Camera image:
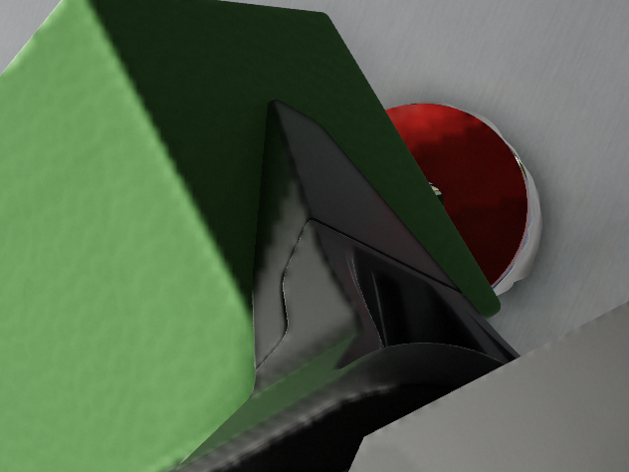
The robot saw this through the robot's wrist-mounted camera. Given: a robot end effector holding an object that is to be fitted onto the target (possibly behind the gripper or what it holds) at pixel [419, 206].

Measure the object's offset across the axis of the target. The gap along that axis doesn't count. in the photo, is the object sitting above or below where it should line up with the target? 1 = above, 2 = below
2

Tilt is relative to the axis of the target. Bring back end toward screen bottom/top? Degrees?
Toward screen top, 8.3°

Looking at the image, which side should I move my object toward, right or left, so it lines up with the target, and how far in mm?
Right, 20.2 mm

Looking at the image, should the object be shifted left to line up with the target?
No

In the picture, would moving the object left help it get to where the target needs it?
No

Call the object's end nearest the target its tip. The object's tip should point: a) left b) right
a
